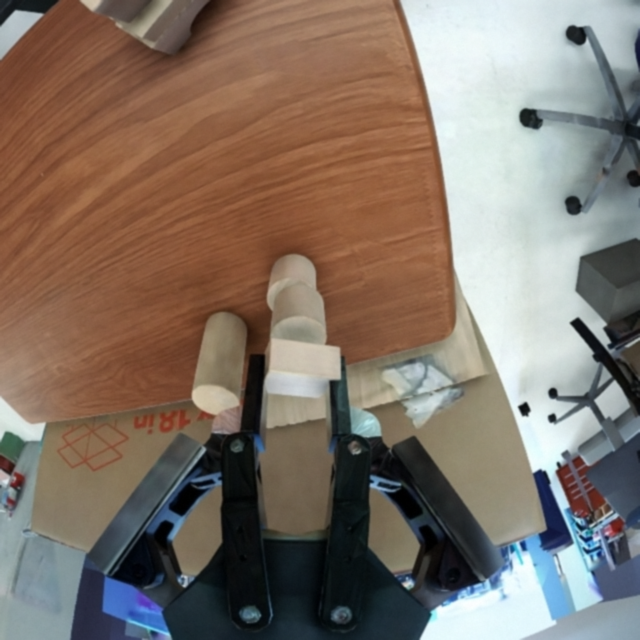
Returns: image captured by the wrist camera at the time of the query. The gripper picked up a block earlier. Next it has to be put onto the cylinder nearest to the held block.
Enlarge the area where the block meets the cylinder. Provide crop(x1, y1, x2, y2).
crop(240, 270, 390, 420)
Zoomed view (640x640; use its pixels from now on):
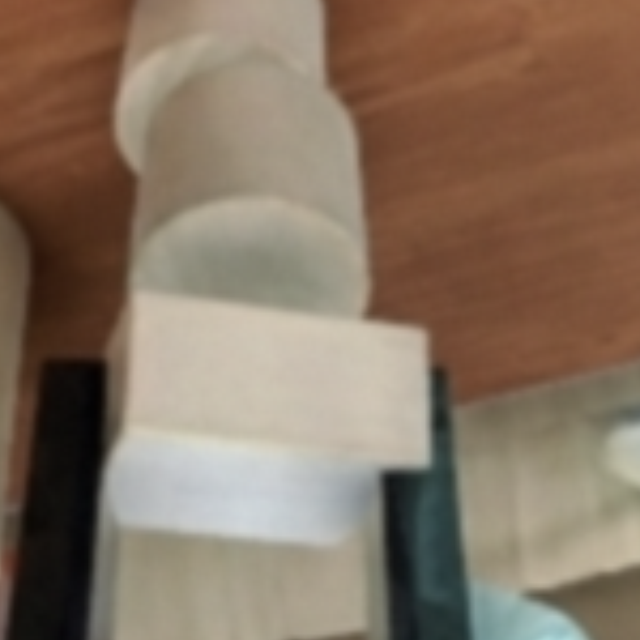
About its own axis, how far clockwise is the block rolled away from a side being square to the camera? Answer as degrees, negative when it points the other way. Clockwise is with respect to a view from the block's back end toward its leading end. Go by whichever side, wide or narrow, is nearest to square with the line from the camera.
14.4
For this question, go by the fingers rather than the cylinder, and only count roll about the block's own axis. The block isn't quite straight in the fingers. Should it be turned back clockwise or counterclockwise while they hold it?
It should be turned back counterclockwise, 14.9 degrees.
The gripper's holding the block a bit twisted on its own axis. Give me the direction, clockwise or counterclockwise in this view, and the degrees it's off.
Clockwise, 14.9°
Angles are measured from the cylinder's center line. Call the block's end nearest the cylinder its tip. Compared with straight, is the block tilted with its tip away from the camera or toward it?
It's tilted with its tip toward the camera.
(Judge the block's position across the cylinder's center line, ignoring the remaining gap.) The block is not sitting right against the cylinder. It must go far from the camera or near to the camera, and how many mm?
Far from the camera, by 6.9 mm.
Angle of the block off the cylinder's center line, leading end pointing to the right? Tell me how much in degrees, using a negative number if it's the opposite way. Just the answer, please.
0.3
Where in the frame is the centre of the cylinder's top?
(248, 298)
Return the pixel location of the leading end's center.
(246, 363)
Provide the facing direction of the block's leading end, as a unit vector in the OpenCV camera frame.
[-0.01, -0.87, 0.50]
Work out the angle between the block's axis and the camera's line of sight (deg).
66.6
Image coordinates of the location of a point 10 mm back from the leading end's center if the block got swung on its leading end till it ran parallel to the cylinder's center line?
(244, 433)
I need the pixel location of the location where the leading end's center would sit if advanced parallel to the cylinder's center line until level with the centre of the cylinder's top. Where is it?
(248, 252)
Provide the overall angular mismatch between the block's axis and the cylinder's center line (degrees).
22.6
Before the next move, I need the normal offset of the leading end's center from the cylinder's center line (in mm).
6.9
